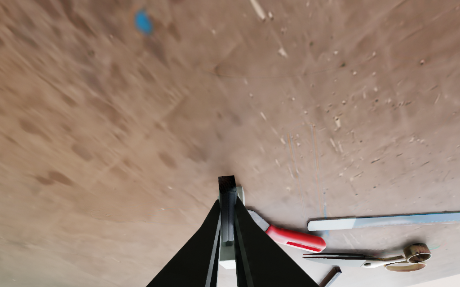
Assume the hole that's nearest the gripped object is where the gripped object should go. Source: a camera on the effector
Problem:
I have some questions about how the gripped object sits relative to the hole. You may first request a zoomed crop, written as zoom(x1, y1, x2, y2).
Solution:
zoom(180, 160, 280, 260)
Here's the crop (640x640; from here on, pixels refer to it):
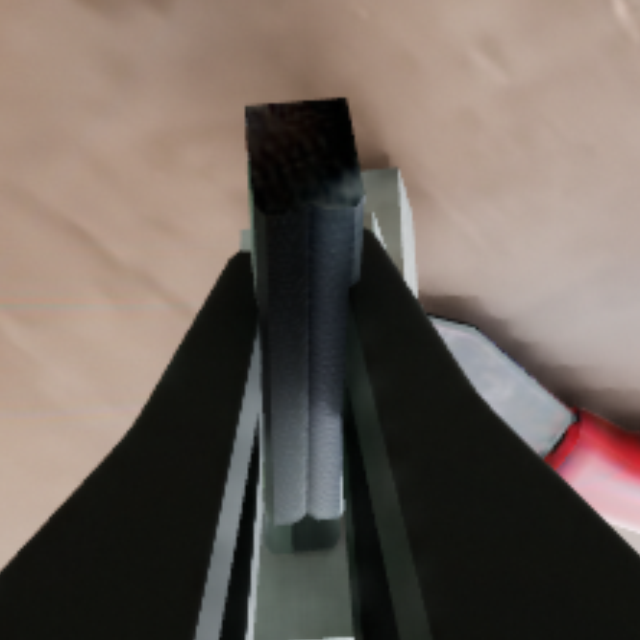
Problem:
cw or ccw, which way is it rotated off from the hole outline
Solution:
ccw
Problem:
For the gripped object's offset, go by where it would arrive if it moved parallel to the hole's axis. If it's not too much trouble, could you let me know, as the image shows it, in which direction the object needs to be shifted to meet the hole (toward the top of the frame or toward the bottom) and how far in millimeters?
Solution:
Toward the top of the frame, 2.5 mm
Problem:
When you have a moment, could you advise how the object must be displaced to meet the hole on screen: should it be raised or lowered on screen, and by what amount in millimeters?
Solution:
Raised, 2.5 mm
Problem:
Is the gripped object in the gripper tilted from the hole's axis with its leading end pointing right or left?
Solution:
left
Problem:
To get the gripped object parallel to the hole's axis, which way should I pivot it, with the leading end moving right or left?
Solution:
right
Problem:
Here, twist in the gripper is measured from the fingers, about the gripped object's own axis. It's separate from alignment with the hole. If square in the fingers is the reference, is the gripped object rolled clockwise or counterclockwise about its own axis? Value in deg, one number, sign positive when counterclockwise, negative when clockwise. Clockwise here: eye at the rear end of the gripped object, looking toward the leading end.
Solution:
6
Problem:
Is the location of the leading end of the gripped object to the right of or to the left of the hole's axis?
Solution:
right
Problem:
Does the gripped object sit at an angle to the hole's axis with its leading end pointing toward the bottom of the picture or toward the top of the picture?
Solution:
down
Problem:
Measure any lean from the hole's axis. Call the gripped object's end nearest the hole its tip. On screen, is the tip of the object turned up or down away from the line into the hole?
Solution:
down
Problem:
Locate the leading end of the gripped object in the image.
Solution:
[301, 468]
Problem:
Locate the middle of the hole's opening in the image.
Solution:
[301, 496]
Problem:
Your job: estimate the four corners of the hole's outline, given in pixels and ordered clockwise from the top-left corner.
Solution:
[264, 448], [335, 440], [341, 548], [264, 555]
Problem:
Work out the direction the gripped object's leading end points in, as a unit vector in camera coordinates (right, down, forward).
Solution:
[-0.02, 0.79, 0.62]
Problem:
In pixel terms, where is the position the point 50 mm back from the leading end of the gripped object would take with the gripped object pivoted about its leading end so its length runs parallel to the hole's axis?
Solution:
[182, 288]
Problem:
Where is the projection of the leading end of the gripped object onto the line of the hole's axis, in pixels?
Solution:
[266, 447]
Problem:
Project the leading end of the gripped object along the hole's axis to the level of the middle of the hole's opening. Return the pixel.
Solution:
[333, 515]
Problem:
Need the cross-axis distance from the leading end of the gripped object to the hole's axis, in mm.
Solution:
5.0 mm
